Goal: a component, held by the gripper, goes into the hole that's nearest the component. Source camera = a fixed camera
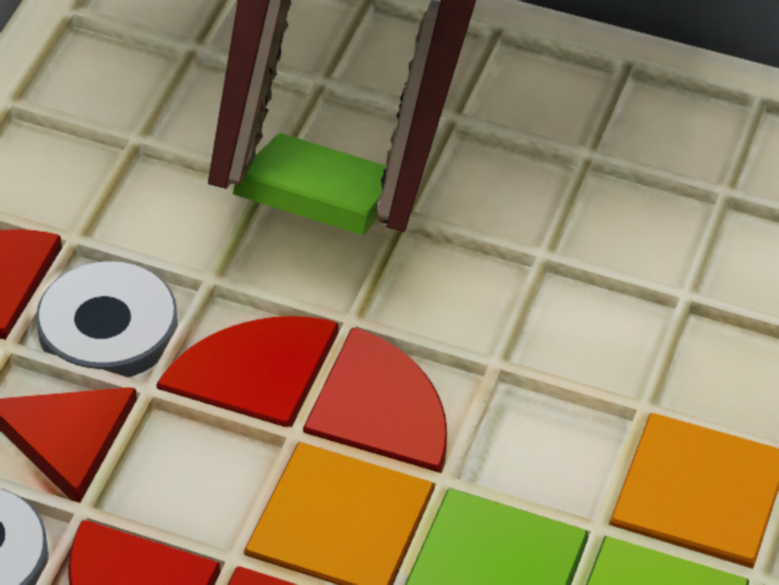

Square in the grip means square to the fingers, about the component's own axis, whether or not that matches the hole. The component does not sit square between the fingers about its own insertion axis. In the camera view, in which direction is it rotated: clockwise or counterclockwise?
Clockwise

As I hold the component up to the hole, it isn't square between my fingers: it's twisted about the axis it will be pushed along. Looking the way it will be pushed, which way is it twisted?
Clockwise

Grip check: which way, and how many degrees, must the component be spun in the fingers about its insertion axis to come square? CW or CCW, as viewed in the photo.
CCW 9.7°

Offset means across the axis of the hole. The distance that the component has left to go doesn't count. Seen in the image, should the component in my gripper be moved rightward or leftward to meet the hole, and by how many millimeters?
Leftward, 1.5 mm

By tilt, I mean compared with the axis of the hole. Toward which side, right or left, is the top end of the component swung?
right

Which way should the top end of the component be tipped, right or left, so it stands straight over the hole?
It should be tipped left.

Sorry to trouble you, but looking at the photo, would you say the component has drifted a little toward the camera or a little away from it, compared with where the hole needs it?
away

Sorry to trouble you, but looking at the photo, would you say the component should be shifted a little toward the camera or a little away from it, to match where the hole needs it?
toward

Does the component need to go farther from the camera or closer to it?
Closer to the camera, by 5.3 mm.

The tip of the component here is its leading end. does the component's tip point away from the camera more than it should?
no

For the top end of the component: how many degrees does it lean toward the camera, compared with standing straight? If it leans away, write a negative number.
-23.8°

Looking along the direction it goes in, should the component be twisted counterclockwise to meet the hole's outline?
No.
